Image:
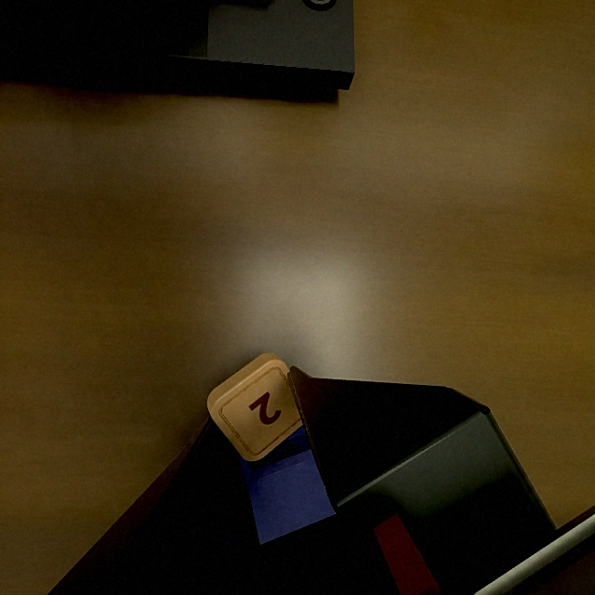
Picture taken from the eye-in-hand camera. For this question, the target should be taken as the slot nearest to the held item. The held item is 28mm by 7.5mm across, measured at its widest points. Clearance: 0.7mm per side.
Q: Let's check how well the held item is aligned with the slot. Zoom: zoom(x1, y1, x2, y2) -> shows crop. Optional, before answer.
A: zoom(170, 320, 410, 560)
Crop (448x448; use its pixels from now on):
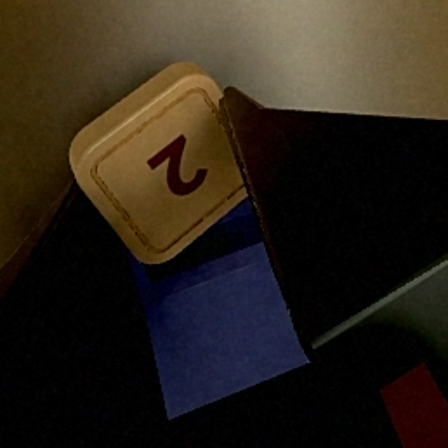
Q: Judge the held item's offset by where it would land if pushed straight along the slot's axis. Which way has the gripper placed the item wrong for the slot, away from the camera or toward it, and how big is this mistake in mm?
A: Toward the camera, 8.4 mm.
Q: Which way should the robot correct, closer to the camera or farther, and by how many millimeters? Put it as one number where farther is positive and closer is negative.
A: +8.4 mm
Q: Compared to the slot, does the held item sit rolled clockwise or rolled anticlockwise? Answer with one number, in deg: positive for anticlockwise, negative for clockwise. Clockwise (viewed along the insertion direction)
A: 13
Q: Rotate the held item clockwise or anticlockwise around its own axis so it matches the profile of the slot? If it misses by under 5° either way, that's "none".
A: clockwise
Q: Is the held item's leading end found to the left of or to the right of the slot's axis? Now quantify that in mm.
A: right, 1.4 mm
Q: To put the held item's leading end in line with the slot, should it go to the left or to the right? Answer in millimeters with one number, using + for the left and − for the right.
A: 1.4
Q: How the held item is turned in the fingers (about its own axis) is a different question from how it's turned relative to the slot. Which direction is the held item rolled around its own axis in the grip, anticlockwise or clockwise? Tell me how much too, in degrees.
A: anticlockwise, 13°
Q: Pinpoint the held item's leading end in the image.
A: (207, 214)
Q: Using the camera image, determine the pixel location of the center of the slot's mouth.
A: (209, 244)
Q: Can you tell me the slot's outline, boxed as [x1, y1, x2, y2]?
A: [139, 206, 282, 286]
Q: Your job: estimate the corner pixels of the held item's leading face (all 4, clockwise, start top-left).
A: (147, 247), (249, 162), (267, 181), (159, 271)
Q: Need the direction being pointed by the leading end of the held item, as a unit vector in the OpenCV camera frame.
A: [0.45, 0.82, 0.35]
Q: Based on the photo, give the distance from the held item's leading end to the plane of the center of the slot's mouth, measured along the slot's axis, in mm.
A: 13.9 mm
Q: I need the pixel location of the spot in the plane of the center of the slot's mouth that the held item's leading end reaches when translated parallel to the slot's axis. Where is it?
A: (225, 271)
